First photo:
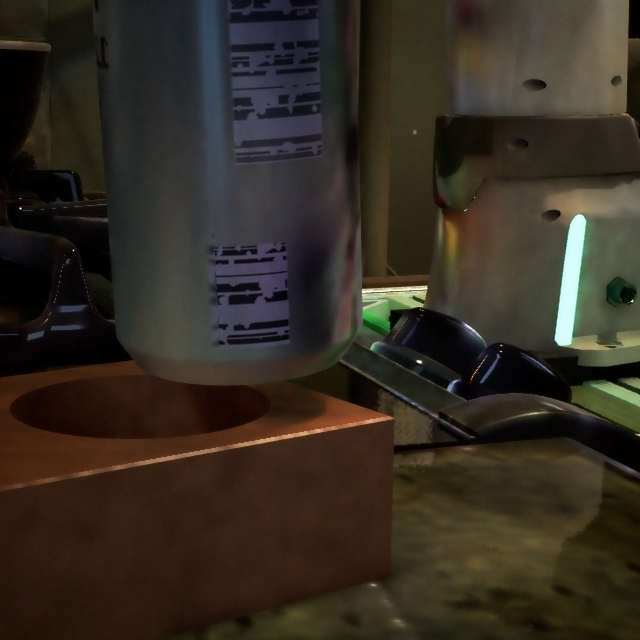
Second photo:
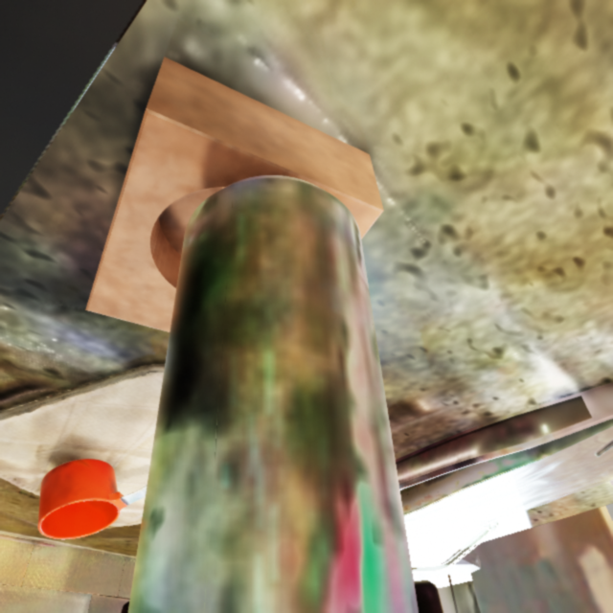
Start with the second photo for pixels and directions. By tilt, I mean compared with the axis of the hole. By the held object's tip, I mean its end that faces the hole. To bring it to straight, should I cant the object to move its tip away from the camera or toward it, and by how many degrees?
Tip away from the camera, 5°

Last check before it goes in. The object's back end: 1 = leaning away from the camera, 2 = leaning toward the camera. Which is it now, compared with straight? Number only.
1

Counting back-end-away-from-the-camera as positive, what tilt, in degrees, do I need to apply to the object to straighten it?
-5 degrees

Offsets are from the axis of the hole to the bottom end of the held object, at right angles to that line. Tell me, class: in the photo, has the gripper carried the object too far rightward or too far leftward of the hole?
It has carried it too far rightward.

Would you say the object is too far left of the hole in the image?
No

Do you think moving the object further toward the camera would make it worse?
Yes

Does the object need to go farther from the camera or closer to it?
Farther from the camera, by 19 mm.
